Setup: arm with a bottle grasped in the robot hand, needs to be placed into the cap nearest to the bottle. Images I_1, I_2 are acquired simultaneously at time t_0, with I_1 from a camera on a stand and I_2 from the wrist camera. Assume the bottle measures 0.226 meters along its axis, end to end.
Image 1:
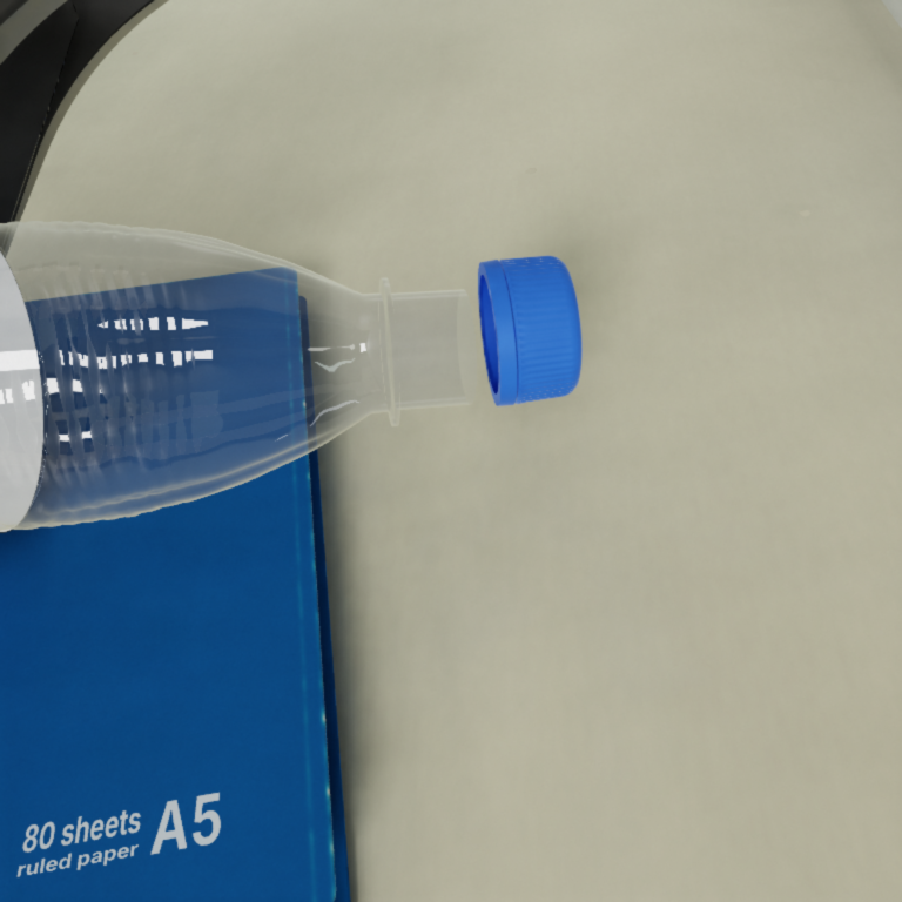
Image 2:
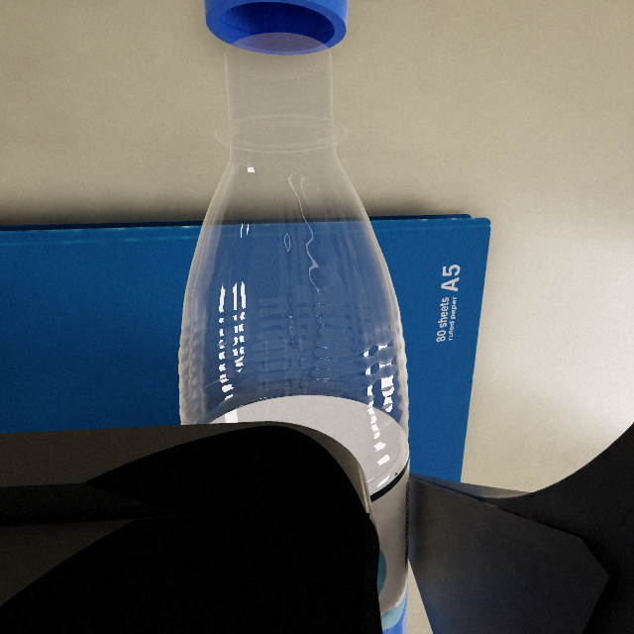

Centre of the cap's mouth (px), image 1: (488, 334)
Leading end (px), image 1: (466, 347)
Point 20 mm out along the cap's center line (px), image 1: (397, 346)
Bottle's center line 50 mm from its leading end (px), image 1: (233, 363)
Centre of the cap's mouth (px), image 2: (277, 29)
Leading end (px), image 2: (278, 59)
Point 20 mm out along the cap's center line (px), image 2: (277, 126)
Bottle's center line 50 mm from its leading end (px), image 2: (289, 271)
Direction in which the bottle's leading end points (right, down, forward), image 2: [-0.04, -0.98, -0.21]
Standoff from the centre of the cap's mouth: 5.2 mm
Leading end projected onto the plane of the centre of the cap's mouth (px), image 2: (278, 33)
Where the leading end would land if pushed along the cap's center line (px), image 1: (489, 344)

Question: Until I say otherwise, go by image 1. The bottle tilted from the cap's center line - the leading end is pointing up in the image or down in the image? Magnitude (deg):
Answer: Down, 3°

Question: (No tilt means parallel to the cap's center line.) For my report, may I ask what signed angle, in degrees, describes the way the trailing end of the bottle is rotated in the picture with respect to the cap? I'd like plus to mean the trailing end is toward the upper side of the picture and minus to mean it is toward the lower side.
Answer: +3°

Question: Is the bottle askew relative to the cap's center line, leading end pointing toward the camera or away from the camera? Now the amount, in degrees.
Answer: Away, 5°

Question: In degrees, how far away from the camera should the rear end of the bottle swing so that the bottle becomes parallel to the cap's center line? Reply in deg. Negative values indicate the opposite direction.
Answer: 5
